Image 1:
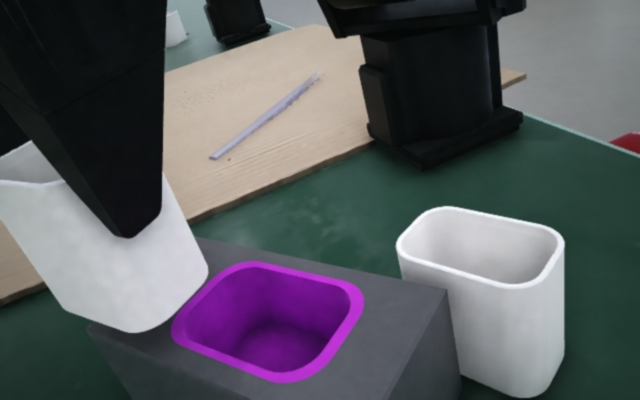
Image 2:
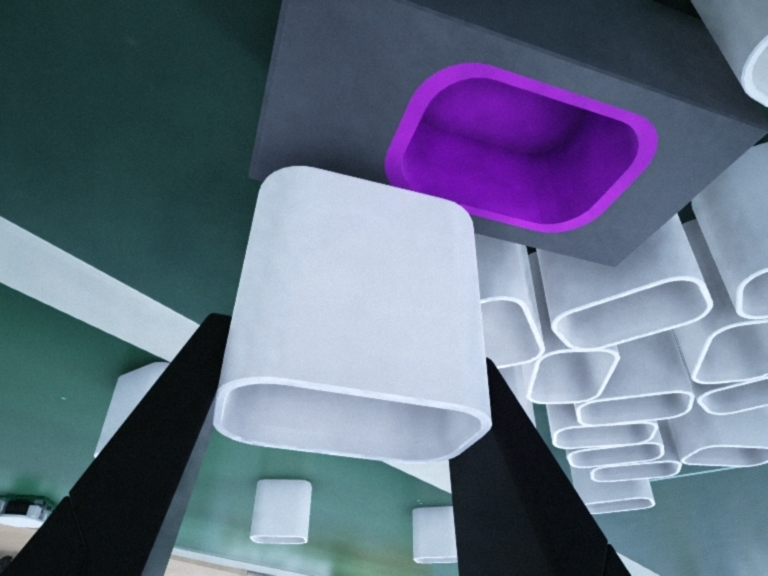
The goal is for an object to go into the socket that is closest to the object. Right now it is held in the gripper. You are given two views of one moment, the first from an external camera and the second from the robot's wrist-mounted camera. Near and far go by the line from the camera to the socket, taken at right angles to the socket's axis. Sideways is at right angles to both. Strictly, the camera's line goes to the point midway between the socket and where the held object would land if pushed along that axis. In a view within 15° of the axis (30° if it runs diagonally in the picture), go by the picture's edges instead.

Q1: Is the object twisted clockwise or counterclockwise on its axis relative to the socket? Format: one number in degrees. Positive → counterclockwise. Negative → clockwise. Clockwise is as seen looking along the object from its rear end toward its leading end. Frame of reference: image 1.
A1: 2
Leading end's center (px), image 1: (135, 287)
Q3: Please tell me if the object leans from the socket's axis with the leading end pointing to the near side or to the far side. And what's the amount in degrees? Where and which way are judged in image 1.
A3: 0 degrees
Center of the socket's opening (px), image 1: (264, 312)
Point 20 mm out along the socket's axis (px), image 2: (531, 233)
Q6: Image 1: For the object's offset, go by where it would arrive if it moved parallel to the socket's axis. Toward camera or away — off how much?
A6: 17.6 mm away from the camera.
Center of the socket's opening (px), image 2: (517, 161)
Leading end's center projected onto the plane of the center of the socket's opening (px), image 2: (364, 177)
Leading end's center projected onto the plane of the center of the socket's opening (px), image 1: (157, 325)
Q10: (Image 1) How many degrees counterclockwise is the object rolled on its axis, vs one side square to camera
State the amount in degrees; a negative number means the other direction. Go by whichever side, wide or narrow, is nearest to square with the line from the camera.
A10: 25
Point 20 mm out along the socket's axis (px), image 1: (240, 255)
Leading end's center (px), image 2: (362, 228)
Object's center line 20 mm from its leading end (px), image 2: (357, 311)
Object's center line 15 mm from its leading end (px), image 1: (109, 243)
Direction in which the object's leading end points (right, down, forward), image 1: [0.25, 0.83, 0.49]
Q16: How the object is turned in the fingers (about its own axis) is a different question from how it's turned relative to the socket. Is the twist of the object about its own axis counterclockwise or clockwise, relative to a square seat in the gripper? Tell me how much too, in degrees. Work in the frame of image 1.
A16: 1 degree clockwise
